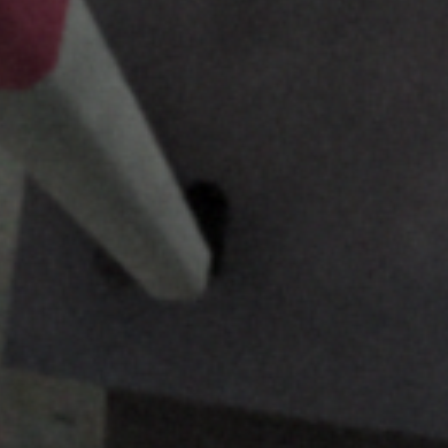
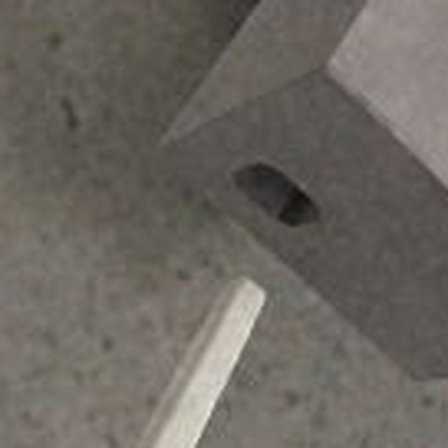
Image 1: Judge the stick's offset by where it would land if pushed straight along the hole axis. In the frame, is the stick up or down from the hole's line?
It's down from the line in the frame.
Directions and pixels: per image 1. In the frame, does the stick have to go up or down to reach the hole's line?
It has to go up in the frame.
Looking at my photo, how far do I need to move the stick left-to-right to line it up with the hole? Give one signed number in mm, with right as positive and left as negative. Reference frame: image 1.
-3.9 mm
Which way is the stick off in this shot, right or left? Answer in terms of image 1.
It's off to the right.
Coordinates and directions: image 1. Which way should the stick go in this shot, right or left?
It should go left.
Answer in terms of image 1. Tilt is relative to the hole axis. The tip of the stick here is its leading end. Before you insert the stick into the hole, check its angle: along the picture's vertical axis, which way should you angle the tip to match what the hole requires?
Up
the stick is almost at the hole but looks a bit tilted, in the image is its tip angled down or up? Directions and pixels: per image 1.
its tip is angled down.
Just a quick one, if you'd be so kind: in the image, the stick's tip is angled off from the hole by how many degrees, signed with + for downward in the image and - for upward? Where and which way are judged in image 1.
+16°
